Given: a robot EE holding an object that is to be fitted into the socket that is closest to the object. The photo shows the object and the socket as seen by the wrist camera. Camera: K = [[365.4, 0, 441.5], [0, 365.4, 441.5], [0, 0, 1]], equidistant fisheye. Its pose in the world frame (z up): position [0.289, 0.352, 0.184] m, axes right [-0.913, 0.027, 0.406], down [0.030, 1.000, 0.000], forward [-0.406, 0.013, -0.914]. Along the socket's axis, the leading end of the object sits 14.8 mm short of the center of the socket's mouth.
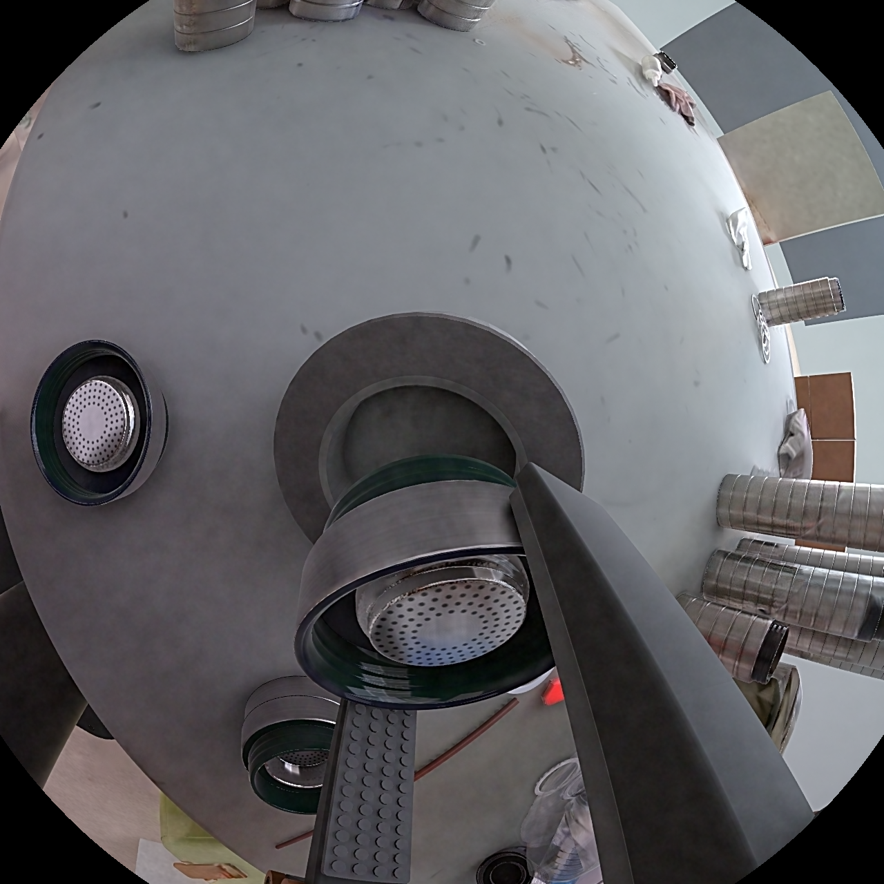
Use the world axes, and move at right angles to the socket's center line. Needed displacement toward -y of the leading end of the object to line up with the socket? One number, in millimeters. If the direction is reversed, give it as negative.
11
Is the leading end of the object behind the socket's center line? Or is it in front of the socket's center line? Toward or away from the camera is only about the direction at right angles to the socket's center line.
behind
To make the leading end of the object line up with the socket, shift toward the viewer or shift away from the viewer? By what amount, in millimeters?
toward, 10 mm
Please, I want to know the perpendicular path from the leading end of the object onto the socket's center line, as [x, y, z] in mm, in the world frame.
[5.9, -10.8, 1.2]
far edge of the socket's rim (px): (400, 556)
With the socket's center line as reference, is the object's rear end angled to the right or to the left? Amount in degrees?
right, 17°
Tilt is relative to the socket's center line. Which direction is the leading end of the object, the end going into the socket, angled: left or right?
left
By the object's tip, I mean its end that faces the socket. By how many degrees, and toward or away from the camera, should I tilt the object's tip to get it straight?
3 degrees, away from the camera.
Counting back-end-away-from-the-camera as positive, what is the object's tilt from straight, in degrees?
3 degrees
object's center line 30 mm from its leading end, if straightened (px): (412, 622)
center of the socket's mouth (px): (419, 483)
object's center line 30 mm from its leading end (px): (449, 631)
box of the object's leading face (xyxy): [325, 452, 529, 604]
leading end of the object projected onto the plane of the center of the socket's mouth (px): (436, 515)
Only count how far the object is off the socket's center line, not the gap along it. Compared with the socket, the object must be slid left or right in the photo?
Left
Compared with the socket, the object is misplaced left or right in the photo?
Right
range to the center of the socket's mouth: 11.2 cm
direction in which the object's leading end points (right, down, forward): [-0.17, -0.47, 0.87]
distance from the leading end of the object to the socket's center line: 12 mm
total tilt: 17°
